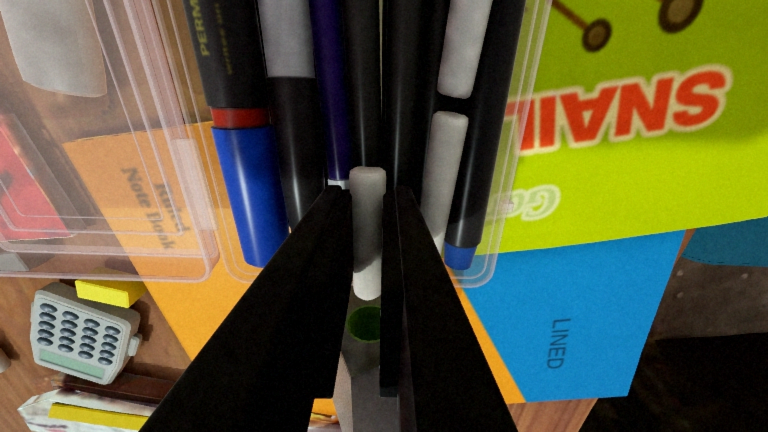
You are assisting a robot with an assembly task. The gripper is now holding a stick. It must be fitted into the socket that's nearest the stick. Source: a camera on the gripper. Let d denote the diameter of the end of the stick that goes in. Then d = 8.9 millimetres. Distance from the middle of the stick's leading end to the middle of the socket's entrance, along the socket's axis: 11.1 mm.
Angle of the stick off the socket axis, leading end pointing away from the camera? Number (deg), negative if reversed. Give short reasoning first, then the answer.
Leading end at (368, 292)
30 mm back along its center line: (368, 194)
If it were straight, that would be at (367, 196)
The difference has a component of 2.8 px away from the camera
At about 1.45 px/mm, that's 2.8 / 1.45 = 1.9 mm
Its back end leans asin(1.9 / 30) = 4° that way, so its leading end points toward the camera
Answer: -4
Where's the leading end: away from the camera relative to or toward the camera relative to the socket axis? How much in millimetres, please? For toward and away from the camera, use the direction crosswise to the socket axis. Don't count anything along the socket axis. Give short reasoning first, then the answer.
Leading end at (368, 292), socket at (370, 322)
Gap along the axis ≈ 11.1 mm
Pushed straight in, it lands at (368, 321)
Its miss has a component of 1.1 px away from the camera
Scale that way ≈ 2.47 px/mm
Offset = 1.1 / 2.47 = 0.4 mm
Answer: away, 0.4 mm
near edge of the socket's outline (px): (370, 340)
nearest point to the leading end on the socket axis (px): (370, 293)
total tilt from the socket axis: 4 deg
